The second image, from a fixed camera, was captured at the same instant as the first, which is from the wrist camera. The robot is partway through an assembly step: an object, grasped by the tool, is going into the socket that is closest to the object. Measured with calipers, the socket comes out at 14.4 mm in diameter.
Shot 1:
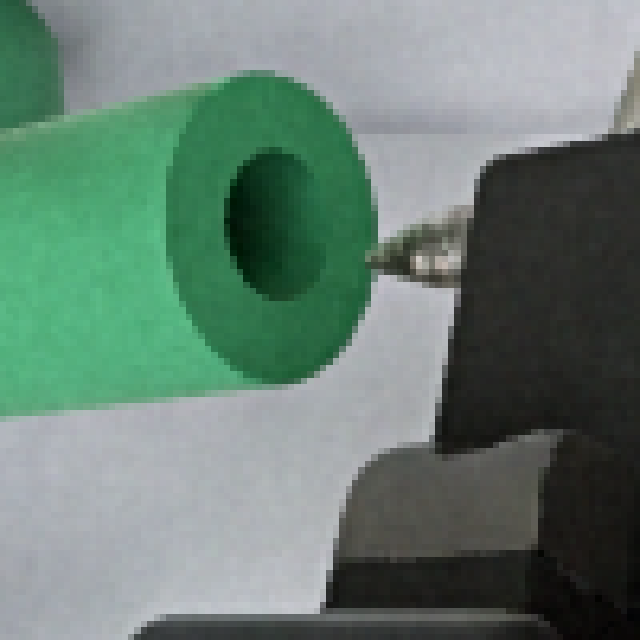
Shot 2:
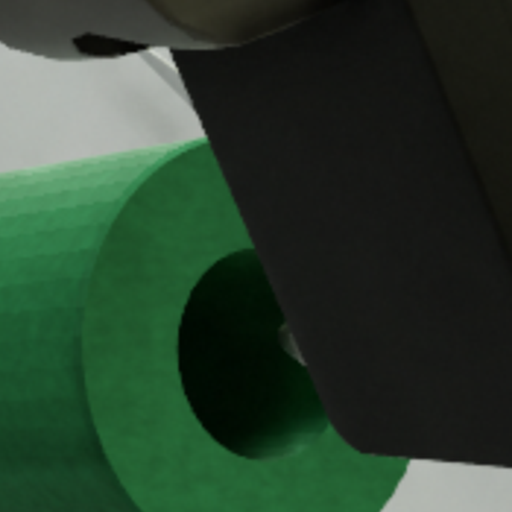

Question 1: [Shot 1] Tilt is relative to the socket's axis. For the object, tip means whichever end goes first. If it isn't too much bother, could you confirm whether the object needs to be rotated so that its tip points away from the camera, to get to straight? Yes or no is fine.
Yes
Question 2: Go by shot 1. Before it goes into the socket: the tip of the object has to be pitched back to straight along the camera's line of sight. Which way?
Away from the lens
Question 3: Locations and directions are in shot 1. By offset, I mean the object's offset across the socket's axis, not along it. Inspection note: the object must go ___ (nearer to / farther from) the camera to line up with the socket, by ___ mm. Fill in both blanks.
Nearer to, 1.7 mm
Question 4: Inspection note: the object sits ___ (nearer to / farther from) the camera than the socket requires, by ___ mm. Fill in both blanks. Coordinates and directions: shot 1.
Farther from, 1.7 mm
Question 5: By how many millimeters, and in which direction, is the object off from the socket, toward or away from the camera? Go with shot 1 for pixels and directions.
1.7 mm away from the camera
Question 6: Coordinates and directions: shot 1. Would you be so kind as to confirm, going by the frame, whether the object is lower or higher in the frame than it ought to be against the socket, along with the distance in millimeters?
Lower, 4.8 mm
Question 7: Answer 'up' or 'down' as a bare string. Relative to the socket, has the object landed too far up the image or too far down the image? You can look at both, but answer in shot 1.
down
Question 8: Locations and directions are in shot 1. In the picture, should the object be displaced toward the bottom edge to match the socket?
No
